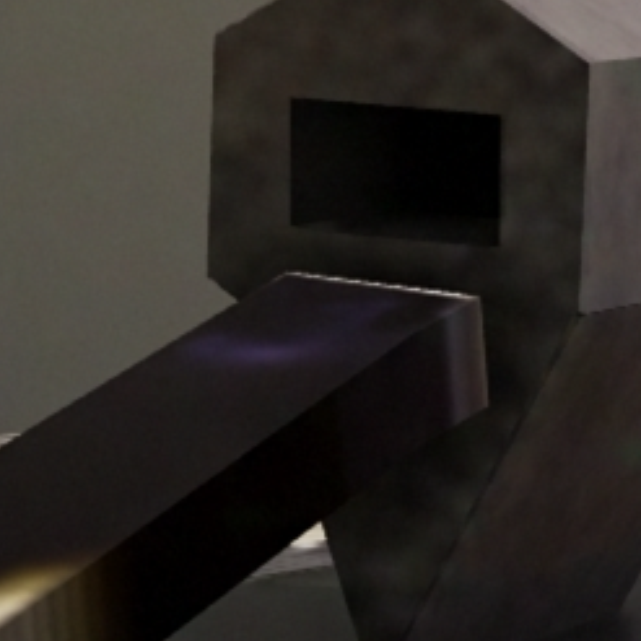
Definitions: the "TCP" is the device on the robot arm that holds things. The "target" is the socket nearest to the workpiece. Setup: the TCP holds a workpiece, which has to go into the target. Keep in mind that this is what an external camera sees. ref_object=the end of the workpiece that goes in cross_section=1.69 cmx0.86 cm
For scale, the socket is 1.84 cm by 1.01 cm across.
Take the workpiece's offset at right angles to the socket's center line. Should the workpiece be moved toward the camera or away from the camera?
away from the camera

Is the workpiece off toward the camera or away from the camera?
toward the camera

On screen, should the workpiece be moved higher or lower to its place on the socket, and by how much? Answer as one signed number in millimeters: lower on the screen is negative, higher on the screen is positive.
+12.1 mm

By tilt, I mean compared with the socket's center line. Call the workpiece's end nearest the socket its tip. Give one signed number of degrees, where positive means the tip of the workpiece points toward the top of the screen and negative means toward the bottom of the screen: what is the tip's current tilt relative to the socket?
11

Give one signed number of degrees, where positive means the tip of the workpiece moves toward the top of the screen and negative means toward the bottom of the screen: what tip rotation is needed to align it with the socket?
-11
